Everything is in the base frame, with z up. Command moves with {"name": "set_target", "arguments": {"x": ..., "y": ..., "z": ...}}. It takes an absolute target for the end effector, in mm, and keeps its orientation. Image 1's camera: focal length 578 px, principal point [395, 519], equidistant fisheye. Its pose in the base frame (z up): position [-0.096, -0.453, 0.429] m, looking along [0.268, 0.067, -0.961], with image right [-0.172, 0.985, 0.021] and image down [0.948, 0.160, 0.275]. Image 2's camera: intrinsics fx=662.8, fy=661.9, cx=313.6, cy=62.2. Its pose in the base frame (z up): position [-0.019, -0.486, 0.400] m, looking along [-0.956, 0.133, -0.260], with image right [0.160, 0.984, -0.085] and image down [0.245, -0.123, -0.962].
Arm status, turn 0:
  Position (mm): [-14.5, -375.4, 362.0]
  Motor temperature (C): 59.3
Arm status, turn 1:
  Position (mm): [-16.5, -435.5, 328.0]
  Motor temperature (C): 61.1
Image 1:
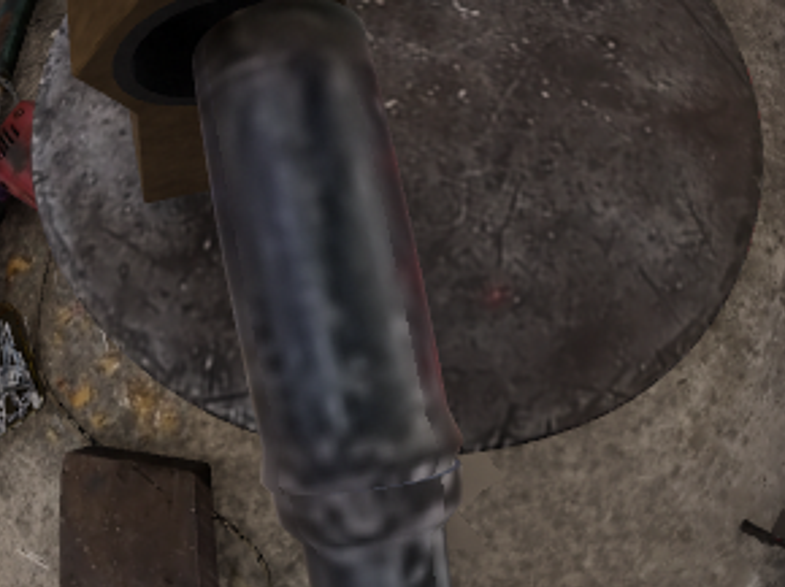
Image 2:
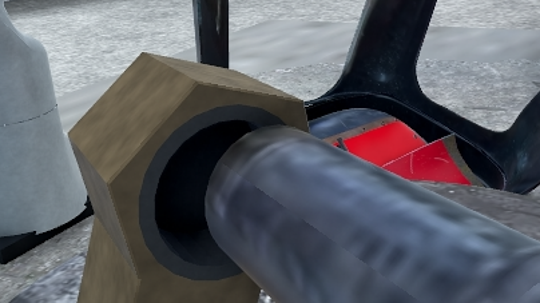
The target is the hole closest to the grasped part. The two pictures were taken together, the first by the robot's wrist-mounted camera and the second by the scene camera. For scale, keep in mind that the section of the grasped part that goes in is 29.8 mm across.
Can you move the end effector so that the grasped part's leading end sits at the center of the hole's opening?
{"name": "set_target", "arguments": {"x": -14.1, "y": -444.3, "z": 330.6}}
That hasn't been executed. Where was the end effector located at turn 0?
[-14.5, -375.4, 362.0]
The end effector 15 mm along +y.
{"name": "set_target", "arguments": {"x": -16.5, "y": -420.5, "z": 328.0}}
